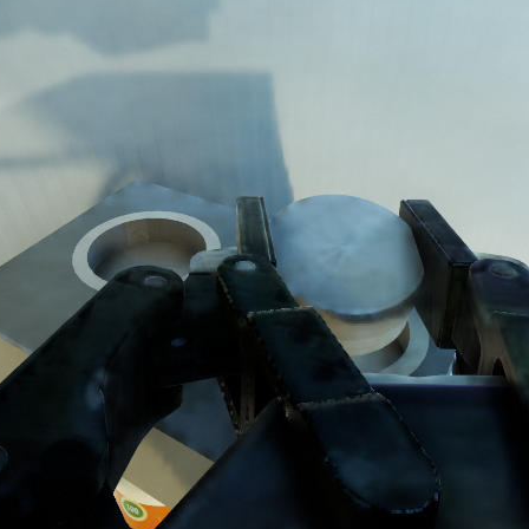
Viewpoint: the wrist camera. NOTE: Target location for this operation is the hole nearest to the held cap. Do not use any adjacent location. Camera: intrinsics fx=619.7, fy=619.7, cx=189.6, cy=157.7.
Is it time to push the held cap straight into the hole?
Not yet. Swing the held cap's tail end 3° left and 13° to the far side, pivoting on its leading end. Shift the held cap 5 mm to the far side. Then push it straight in.
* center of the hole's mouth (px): [333, 321]
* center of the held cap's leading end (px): [334, 292]
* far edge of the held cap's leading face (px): [339, 240]
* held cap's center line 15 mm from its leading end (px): [340, 255]
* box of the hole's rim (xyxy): [261, 277, 410, 376]
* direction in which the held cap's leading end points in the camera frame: [0.05, 0.77, 0.64]
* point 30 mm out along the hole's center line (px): [339, 232]
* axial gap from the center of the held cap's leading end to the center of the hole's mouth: 14 mm
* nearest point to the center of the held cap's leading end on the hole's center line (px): [336, 280]
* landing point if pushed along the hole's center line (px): [332, 334]
